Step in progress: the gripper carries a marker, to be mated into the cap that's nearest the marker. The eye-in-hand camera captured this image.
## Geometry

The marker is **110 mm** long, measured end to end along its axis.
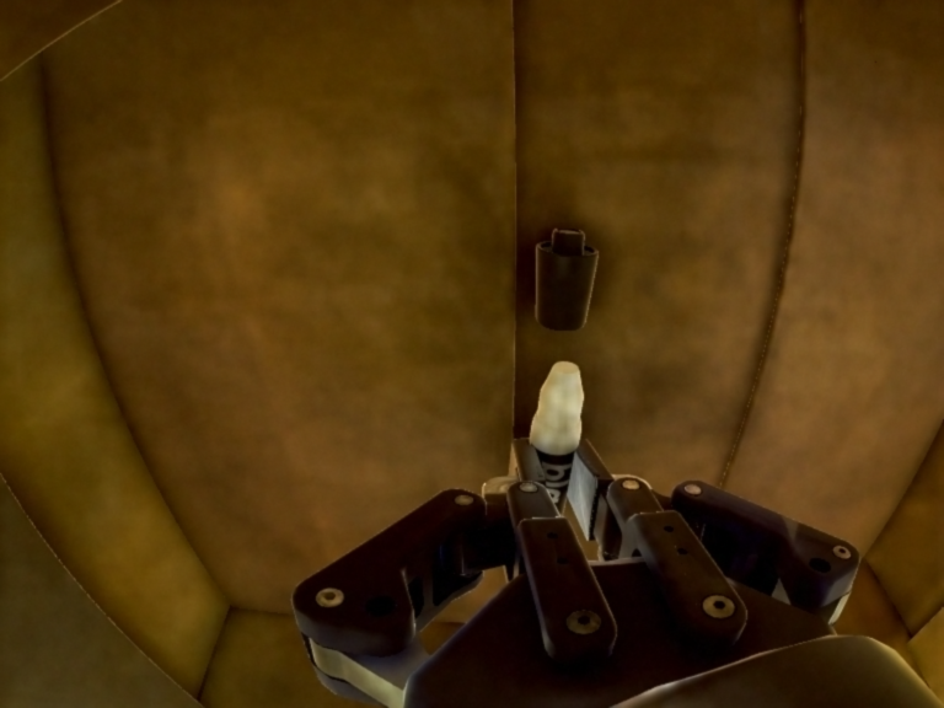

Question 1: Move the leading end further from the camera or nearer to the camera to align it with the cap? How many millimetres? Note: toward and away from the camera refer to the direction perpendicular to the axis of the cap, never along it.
Further, 1.8 mm
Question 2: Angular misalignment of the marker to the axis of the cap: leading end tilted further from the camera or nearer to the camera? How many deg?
Further, 0.6 deg
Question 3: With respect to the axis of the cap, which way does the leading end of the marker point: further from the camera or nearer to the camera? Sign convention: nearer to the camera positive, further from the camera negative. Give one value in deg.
-0.6
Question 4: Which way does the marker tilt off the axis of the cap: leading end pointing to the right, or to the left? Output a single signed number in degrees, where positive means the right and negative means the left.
1.1
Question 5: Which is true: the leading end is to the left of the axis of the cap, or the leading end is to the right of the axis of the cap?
Right
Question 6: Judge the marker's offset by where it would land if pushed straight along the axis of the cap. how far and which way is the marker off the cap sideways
3.5 mm right
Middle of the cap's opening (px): (560, 320)
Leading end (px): (566, 367)
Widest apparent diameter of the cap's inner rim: 48 px
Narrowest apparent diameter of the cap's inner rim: 18 px
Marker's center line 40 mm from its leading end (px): (549, 464)
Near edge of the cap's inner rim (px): (559, 329)
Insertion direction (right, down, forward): [0.02, -0.89, -0.46]
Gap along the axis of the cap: 15.0 mm
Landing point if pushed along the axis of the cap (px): (571, 323)
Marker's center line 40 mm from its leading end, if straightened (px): (552, 463)
